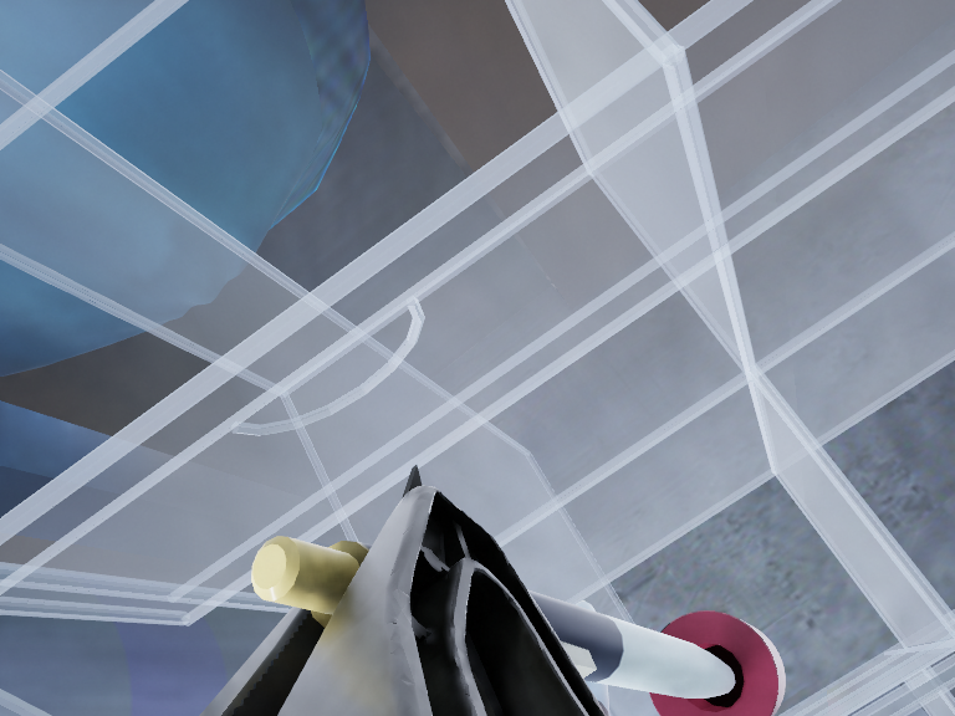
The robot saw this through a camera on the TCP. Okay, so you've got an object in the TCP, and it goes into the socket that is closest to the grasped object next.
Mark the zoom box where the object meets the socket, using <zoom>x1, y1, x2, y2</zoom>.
<zoom>660, 536, 840, 716</zoom>
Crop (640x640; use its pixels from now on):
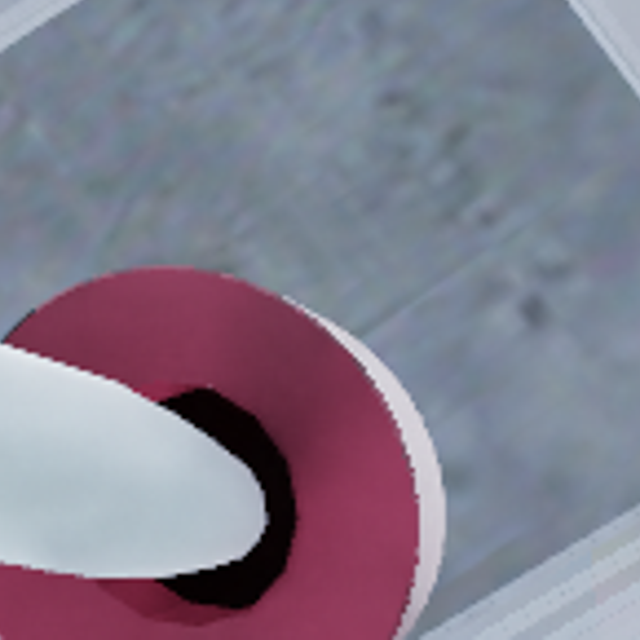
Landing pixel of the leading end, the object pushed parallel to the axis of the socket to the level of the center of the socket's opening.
(246, 515)
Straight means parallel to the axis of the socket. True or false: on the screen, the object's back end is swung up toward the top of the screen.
True
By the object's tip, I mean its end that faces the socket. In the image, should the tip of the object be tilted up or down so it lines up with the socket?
up
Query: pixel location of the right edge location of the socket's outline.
(297, 502)
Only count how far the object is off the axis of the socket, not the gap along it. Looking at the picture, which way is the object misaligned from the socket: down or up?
Down
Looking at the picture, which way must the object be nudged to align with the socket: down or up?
Up
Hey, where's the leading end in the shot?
(246, 515)
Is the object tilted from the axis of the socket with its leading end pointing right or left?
right
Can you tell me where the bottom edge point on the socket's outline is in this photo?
(187, 626)
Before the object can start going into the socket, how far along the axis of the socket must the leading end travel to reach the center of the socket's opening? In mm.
Can't tell exactly when looking along the axis: roughly 0 to 16 mm. A side view would settle it.
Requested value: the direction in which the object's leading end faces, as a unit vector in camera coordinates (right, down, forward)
[0.52, 0.36, 0.78]
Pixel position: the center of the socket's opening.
(177, 502)
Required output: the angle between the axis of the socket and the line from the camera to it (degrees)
6
